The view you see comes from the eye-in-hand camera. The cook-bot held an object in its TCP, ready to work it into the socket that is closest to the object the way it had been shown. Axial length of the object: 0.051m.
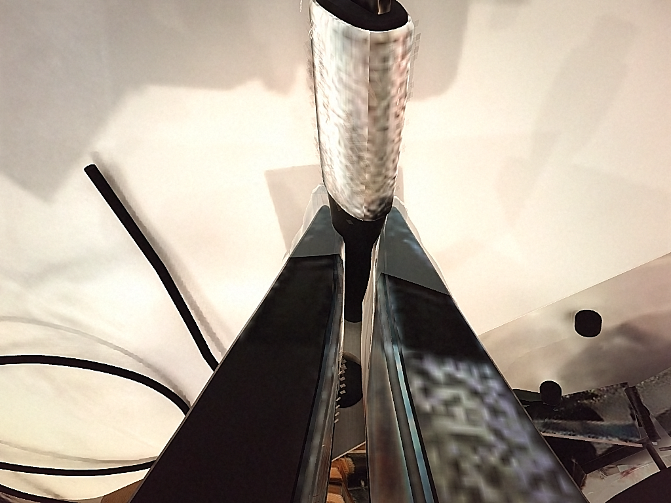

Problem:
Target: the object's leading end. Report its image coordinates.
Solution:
(354, 311)
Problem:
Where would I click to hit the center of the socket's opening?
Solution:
(340, 378)
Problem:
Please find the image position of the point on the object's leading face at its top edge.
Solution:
(354, 298)
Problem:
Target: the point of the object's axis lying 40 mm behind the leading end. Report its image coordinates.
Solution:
(358, 53)
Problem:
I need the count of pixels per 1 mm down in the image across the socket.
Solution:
5.4
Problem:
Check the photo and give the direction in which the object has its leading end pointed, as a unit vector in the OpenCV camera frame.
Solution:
[0.03, 0.64, 0.77]
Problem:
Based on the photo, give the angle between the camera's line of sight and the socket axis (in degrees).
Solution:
8°
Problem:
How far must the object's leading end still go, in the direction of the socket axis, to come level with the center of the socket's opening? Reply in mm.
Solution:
Can't tell exactly when looking along the axis: roughly 18 to 29 mm. A side view would help.
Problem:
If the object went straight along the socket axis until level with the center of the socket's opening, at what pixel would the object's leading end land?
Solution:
(361, 336)
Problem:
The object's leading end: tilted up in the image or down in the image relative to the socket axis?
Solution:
Down
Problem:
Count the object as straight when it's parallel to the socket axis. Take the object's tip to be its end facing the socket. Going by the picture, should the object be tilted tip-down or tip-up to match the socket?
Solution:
tip-up
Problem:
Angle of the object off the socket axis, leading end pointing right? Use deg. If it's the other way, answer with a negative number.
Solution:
-5
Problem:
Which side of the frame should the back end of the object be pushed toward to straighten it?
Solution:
Left
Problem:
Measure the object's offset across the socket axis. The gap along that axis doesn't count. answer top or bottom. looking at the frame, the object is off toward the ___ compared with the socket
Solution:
top
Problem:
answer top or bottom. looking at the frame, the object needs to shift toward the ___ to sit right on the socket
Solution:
bottom
